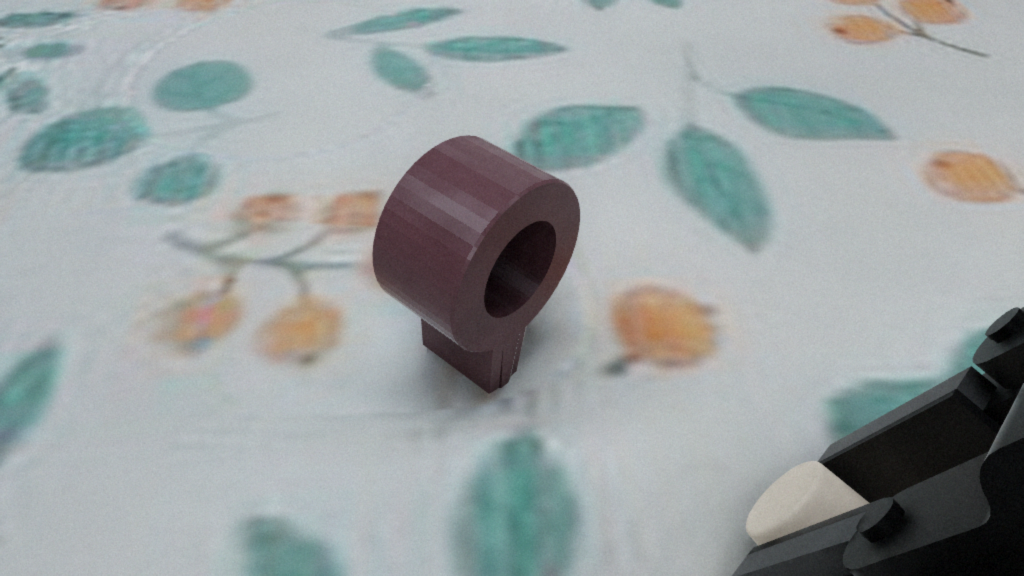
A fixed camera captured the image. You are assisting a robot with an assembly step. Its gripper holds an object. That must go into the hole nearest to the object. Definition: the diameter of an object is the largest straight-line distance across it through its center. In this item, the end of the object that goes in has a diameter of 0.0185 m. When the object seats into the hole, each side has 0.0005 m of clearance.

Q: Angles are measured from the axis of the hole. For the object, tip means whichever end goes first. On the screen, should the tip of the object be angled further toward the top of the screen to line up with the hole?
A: No

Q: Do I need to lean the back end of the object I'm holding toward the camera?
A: Yes.

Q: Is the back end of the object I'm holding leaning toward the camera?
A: No.

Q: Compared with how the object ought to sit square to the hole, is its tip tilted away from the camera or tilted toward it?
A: Toward it

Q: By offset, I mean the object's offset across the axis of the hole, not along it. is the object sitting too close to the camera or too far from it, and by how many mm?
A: too far from the camera, 10.9 mm

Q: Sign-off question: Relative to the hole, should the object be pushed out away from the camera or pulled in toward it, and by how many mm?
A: In toward the camera, 10.9 mm

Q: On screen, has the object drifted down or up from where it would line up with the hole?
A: Down

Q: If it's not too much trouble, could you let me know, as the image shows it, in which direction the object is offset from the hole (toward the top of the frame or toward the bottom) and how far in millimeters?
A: Toward the bottom of the frame, 8.2 mm
